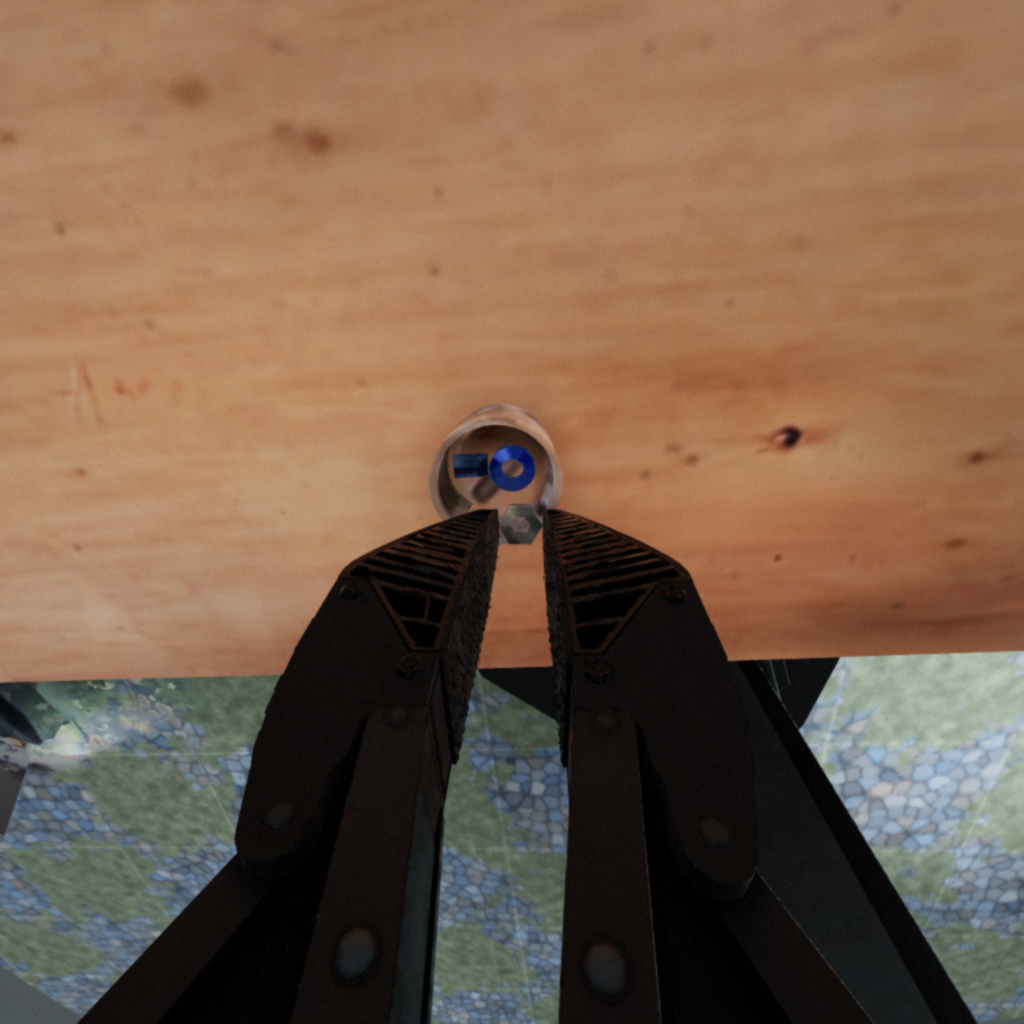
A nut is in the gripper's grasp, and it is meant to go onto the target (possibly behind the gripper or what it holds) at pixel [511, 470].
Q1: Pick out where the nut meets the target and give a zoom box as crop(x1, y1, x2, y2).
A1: crop(460, 430, 590, 560)
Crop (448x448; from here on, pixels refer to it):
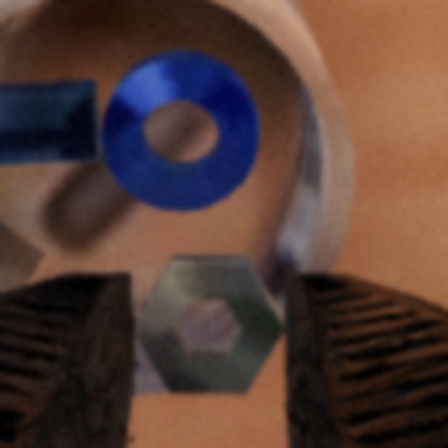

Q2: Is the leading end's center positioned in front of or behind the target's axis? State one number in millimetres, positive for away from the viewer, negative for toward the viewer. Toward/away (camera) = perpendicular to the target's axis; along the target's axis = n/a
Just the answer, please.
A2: 7.6

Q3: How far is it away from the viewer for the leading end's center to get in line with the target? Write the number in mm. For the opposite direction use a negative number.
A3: -7.6

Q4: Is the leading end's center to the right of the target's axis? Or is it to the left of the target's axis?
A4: right

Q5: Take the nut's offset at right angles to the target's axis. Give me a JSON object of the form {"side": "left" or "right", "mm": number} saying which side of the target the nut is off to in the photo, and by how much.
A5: {"side": "right", "mm": 5.2}

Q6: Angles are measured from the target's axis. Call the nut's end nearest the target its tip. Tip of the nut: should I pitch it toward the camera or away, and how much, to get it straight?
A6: Toward, 11.8°

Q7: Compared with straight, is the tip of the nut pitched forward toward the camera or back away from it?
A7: The tip is pitched back away from the camera.

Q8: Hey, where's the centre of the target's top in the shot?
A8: [179, 138]

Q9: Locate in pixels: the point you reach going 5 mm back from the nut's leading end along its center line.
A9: [207, 330]

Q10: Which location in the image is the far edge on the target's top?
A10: [169, 212]

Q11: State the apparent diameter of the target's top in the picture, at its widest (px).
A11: 158

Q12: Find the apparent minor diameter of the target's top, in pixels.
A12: 149

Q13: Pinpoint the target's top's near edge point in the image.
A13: [189, 61]

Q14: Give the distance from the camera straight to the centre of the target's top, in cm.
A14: 16.1 cm

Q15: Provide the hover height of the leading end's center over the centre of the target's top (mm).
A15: 24.9

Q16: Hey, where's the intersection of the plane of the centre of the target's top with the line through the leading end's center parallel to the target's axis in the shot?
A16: [219, 215]
